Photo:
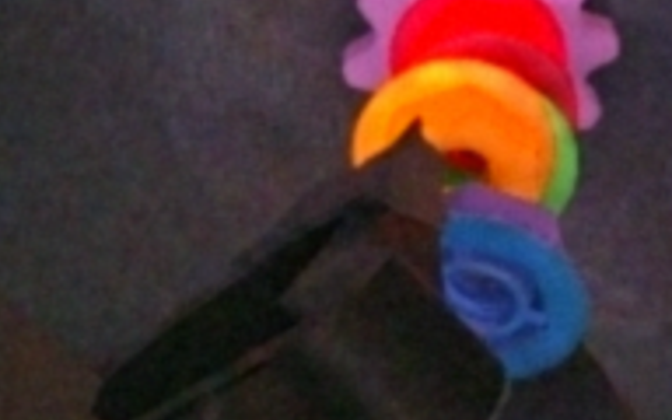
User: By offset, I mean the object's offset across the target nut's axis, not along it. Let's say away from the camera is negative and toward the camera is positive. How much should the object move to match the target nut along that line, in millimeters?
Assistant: +6.4 mm
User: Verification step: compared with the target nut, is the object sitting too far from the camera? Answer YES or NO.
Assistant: YES
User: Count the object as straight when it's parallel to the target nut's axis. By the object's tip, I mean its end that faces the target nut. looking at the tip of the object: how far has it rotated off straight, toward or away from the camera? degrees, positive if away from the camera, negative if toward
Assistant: -10°
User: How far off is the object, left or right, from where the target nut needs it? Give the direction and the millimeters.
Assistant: 3.3 mm right
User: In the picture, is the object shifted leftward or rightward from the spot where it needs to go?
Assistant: It's shifted rightward.
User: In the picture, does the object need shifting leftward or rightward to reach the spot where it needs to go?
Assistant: It needs shifting leftward.
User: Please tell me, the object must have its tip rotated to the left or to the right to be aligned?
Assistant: To the left.
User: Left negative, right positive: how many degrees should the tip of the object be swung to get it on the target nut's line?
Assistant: -15°
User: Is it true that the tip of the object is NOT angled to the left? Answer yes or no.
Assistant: yes
